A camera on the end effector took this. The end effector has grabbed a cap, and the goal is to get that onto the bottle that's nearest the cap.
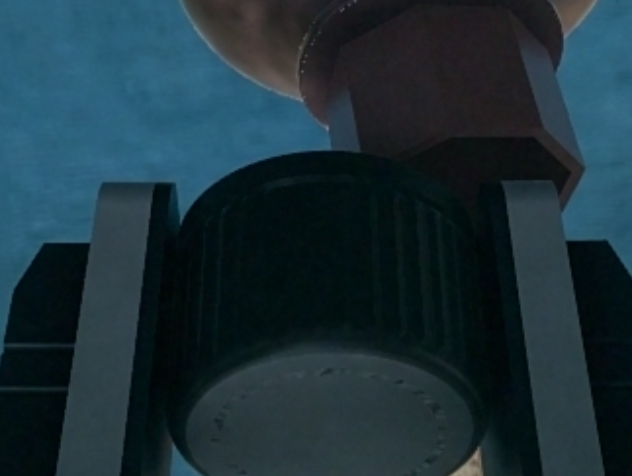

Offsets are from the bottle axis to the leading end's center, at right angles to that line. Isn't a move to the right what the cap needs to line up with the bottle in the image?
Yes
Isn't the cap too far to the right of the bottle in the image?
No
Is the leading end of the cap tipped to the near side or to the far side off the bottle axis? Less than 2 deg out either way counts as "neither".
Far side
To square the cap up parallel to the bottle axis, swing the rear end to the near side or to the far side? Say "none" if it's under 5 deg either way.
Far side
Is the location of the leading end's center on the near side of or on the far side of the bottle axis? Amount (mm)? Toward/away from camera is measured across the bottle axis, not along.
Near side, 2.2 mm
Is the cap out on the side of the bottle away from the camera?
No
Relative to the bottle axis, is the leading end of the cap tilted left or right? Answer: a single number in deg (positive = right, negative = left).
6
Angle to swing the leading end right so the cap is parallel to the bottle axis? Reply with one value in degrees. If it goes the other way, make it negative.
-6
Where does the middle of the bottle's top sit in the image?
(465, 199)
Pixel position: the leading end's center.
(327, 253)
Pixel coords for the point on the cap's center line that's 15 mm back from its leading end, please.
(329, 387)
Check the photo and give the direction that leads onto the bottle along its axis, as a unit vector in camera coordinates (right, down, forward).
[-0.16, -0.74, 0.65]
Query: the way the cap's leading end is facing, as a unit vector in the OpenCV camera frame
[-0.05, -0.68, 0.73]
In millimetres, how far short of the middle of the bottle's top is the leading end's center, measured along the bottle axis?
4.4 mm
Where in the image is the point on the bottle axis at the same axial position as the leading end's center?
(474, 236)
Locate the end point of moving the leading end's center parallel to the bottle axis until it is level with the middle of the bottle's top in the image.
(321, 215)
